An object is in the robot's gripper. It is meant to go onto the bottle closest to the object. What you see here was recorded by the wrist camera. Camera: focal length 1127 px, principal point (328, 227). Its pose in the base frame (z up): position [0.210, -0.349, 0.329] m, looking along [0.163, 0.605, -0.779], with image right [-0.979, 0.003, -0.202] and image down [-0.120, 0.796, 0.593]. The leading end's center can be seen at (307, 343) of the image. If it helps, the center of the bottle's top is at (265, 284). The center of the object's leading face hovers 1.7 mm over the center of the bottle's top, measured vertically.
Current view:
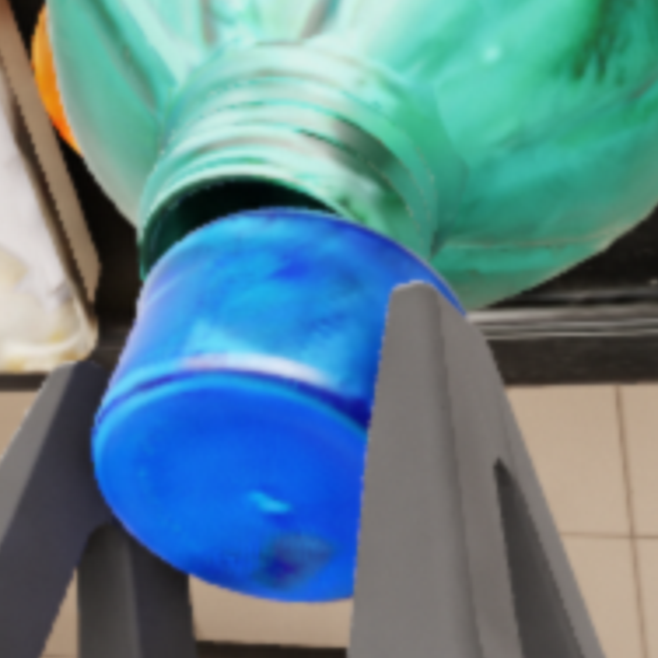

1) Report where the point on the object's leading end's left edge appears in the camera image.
(146, 288)
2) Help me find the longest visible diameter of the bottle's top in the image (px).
270 px
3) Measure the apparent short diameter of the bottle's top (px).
199 px
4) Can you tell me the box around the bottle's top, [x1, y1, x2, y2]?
[135, 170, 399, 383]
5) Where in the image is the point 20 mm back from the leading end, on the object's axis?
(262, 496)
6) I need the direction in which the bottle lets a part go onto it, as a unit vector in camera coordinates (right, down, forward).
[0.20, -0.59, 0.78]
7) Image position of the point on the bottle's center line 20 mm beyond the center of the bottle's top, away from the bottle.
(208, 429)
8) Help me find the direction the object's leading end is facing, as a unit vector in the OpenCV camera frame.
[0.19, -0.59, 0.78]
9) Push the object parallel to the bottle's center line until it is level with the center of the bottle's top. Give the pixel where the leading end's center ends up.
(311, 332)
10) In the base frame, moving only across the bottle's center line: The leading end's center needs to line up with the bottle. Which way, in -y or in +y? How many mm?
-y, 6 mm
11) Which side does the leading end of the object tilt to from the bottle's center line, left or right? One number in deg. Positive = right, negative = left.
-1
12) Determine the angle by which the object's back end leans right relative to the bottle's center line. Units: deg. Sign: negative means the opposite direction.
1
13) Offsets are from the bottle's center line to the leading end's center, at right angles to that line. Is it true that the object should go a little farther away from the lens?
No
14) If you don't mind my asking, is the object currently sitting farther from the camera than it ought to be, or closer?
farther
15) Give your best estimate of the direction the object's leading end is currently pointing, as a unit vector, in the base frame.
[0.02, 0.00, -1.00]
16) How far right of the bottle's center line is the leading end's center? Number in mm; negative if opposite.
6
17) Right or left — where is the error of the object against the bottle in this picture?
Right
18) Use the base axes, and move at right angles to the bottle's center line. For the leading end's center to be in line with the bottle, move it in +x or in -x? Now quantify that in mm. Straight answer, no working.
+x, 5 mm
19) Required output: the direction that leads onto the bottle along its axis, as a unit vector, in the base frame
[0.00, 0.00, -1.00]
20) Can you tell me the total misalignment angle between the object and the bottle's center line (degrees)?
1°
